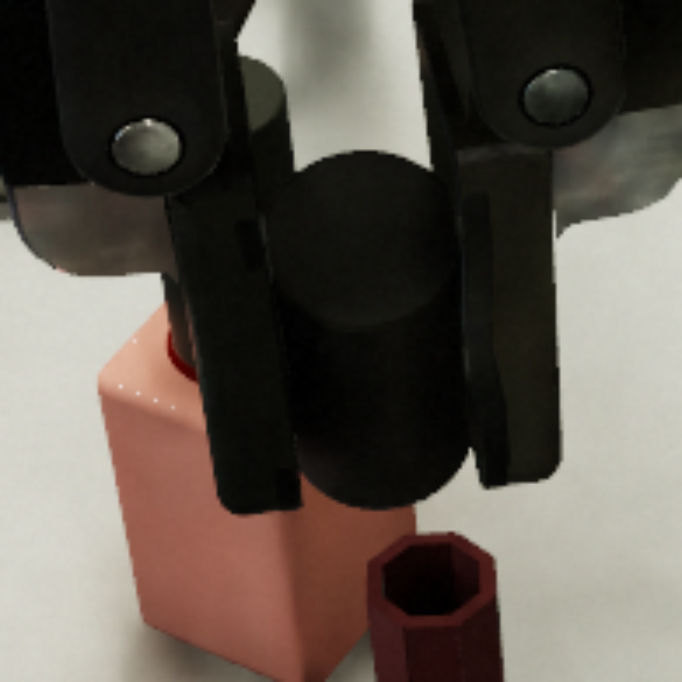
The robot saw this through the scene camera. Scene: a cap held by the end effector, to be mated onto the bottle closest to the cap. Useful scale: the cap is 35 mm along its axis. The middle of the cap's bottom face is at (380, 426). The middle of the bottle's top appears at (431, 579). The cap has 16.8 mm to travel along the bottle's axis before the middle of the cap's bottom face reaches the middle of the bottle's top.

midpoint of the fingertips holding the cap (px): (381, 423)
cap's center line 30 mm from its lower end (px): (364, 265)
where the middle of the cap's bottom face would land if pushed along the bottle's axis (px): (394, 555)

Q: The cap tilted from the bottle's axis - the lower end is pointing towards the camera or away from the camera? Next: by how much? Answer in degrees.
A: away, 20.3°

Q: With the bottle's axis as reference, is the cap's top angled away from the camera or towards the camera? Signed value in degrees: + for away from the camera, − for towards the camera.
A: -20.3

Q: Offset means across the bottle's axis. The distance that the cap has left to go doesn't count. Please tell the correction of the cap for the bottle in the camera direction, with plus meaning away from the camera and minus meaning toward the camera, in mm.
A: -3.5 mm

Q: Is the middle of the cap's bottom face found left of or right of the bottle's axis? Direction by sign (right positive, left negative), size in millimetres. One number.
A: -3.1
